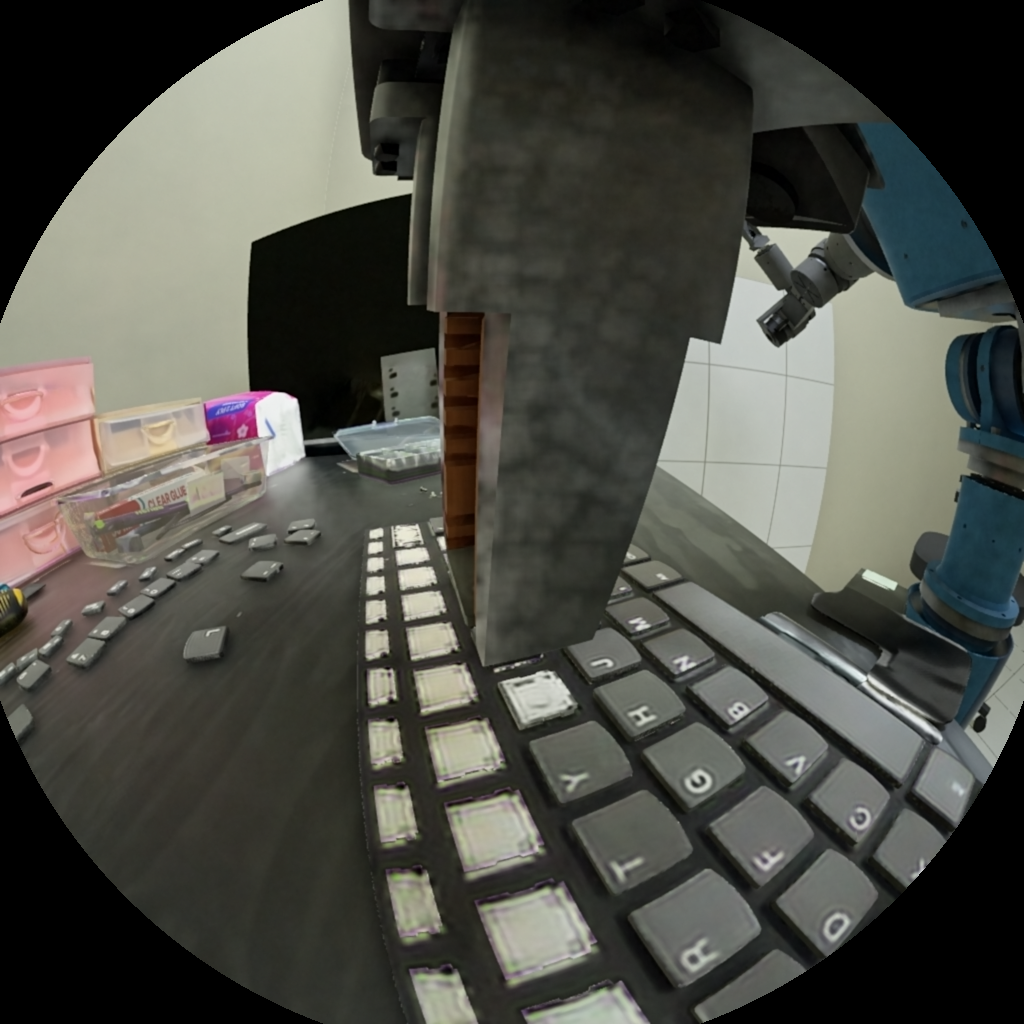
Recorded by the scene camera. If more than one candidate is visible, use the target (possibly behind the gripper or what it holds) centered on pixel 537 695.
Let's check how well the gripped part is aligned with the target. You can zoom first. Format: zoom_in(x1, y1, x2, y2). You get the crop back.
zoom_in(390, 470, 750, 830)
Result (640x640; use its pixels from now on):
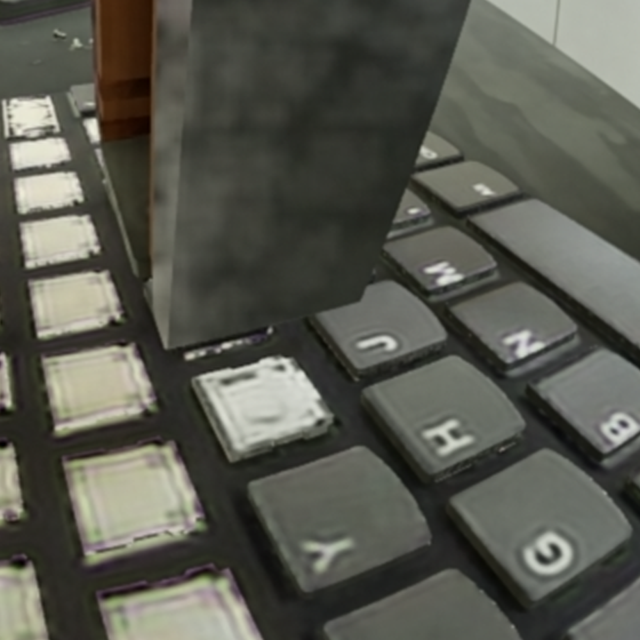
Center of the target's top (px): (262, 400)
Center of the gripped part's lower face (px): (204, 195)
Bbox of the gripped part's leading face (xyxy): [99, 129, 322, 280]
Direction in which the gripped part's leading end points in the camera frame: [-0.05, 0.84, 0.54]
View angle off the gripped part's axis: 47°
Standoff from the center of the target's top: 33.0 mm
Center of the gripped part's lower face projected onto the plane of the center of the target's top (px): (214, 448)
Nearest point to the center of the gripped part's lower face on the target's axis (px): (264, 156)
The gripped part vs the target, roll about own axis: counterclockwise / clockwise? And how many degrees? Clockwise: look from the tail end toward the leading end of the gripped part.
1° clockwise
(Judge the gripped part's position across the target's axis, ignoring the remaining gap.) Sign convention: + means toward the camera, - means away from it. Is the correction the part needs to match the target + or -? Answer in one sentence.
The correction is -.
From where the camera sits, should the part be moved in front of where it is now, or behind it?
behind
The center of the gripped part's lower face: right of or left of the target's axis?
Left
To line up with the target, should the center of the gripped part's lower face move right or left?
Right
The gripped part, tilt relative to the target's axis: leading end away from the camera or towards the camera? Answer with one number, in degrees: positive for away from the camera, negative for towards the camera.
14
